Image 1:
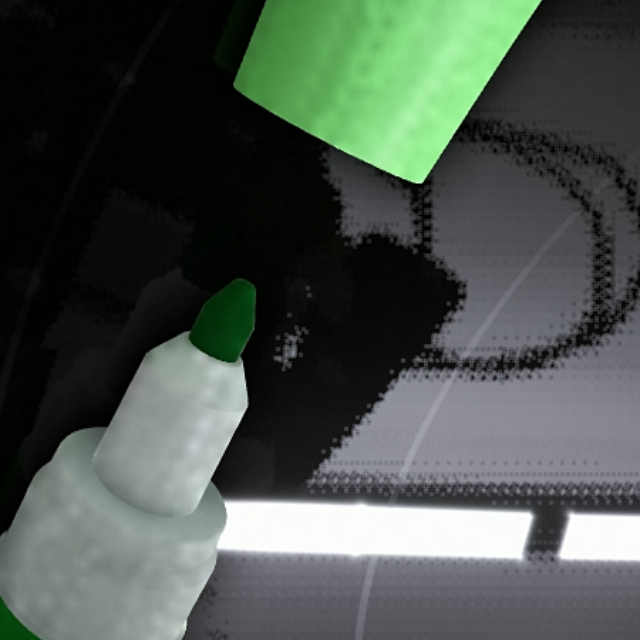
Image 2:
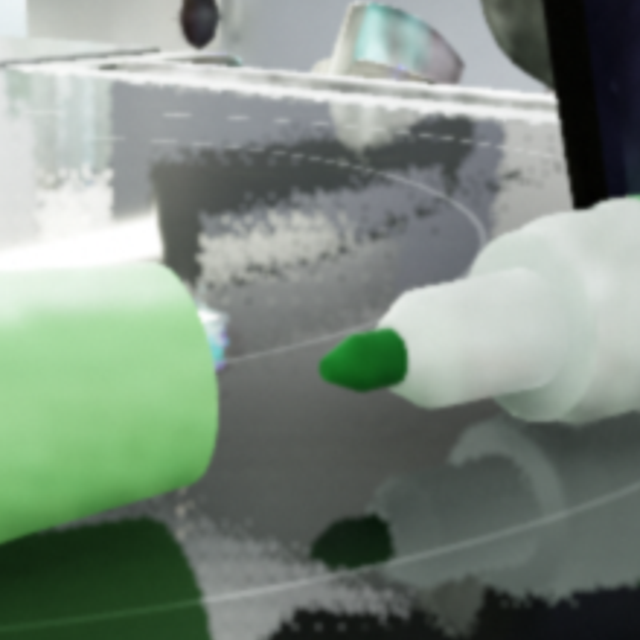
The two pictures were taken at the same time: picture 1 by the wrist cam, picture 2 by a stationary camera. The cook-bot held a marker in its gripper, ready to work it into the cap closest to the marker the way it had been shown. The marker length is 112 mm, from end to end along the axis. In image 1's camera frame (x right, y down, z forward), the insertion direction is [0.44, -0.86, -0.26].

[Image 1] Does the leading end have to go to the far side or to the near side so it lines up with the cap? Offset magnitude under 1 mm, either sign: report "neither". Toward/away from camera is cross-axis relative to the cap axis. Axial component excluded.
Near side
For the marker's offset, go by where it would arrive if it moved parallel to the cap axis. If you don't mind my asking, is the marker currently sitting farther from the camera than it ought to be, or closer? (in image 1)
farther
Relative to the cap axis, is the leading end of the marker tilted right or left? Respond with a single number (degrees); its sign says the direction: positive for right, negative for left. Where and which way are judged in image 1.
0
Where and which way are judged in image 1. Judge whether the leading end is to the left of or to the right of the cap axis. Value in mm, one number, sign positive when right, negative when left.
0
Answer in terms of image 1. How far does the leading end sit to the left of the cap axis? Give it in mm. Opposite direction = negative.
0
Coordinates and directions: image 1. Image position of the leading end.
(246, 282)
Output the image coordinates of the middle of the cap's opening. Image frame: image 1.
(327, 133)
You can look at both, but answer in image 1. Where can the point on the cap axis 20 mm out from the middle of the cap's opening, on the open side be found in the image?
(206, 365)
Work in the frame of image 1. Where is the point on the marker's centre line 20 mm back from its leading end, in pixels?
(140, 489)
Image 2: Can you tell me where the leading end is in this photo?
(323, 370)
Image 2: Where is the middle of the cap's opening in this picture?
(164, 375)
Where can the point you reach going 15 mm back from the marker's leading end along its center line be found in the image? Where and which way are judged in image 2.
(484, 336)
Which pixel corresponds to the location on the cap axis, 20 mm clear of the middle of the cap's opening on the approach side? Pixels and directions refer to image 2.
(404, 333)
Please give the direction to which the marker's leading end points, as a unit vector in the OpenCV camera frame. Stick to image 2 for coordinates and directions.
[-0.89, 0.20, -0.41]
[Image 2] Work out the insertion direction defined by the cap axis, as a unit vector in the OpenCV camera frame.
[-0.89, 0.18, -0.42]
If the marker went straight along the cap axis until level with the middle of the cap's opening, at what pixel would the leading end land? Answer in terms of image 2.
(162, 400)
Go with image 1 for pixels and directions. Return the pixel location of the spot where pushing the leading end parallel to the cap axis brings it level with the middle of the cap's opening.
(325, 130)
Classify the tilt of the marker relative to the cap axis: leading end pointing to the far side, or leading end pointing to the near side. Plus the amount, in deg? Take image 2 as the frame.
0 deg
